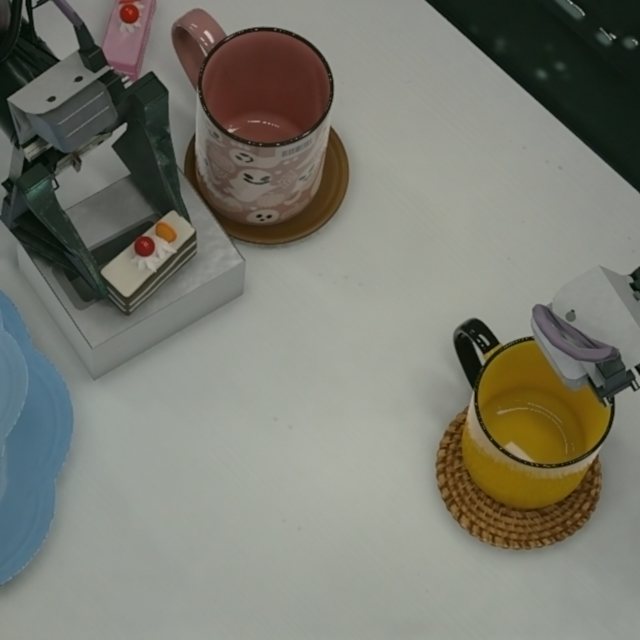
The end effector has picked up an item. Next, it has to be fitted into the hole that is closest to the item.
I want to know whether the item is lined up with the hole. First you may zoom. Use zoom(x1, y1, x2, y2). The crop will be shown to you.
zoom(0, 130, 290, 420)
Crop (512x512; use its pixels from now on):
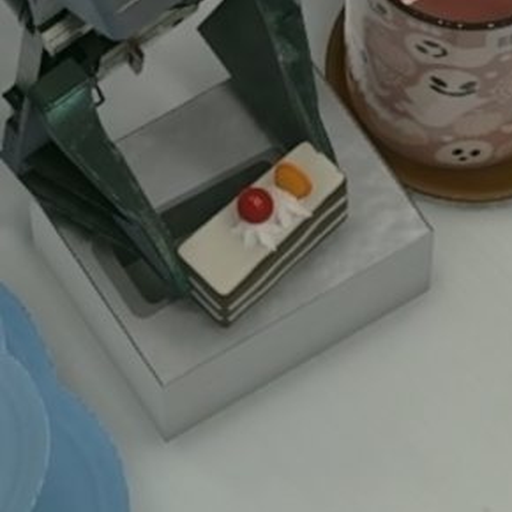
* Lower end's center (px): (264, 252)
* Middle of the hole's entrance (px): (207, 229)
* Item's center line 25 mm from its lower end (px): (263, 225)
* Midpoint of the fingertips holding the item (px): (269, 240)
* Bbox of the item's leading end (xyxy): [181, 180, 344, 327]
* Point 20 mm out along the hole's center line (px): (206, 206)
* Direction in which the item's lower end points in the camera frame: [-0.06, 0.37, 0.93]
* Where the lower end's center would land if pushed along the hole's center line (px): (264, 259)
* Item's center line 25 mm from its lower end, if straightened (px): (264, 223)

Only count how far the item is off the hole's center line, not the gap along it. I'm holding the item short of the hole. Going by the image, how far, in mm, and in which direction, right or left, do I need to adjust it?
20.8 mm, left

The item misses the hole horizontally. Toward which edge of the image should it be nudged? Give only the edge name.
left

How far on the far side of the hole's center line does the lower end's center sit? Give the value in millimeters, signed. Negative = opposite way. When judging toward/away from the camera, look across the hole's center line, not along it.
-12.5

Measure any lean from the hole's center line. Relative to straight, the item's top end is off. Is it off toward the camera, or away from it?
toward

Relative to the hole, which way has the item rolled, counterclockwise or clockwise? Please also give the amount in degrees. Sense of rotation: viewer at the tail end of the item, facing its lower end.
Counterclockwise, 12°

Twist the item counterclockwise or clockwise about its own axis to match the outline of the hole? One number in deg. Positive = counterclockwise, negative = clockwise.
-12
